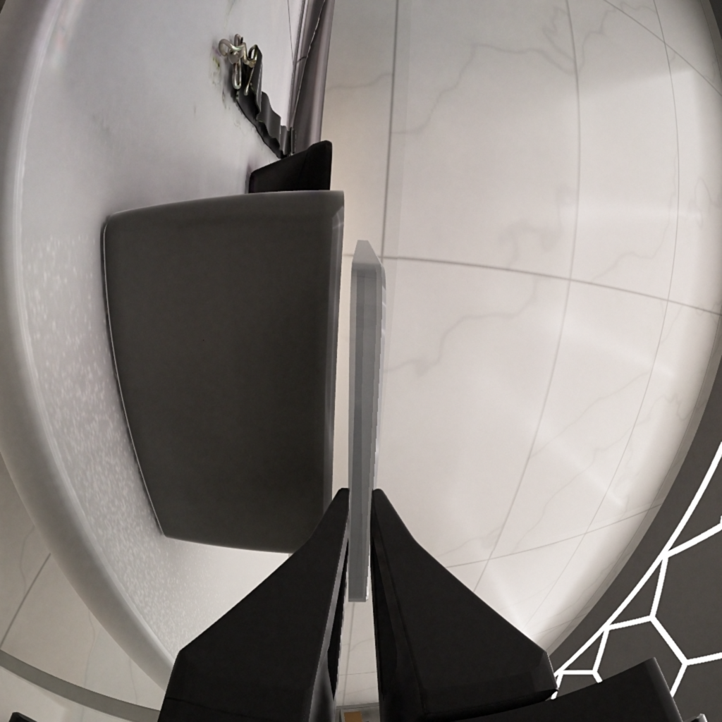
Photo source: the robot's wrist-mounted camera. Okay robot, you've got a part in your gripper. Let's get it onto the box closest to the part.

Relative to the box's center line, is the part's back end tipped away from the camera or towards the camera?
Towards

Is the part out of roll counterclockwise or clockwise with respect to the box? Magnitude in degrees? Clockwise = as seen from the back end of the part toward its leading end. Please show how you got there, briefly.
Across its leading end, its midline runs from (352, 475) to (356, 245)
Matched to the box, that would run from (352, 476) to (356, 245)
So it's rolled about 1° counterclockwise
Answer: Counterclockwise, 1°

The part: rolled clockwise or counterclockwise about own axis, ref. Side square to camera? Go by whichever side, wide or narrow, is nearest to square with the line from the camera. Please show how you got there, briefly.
Across its leading end, its midline runs from (352, 475) to (356, 245)
Square to the camera, that would run from (351, 498) to (356, 253)
So it's rolled about 24° counterclockwise
Answer: Counterclockwise
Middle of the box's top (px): (322, 335)
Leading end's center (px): (353, 376)
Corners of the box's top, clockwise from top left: (346, 182), (330, 568), (317, 379), (323, 218)
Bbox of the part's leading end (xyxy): [348, 239, 357, 613]
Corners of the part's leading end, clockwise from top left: (357, 239), (354, 402), (348, 613), (350, 268)
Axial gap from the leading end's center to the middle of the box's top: 17.5 mm
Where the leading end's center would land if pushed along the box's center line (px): (322, 375)
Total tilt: 8°
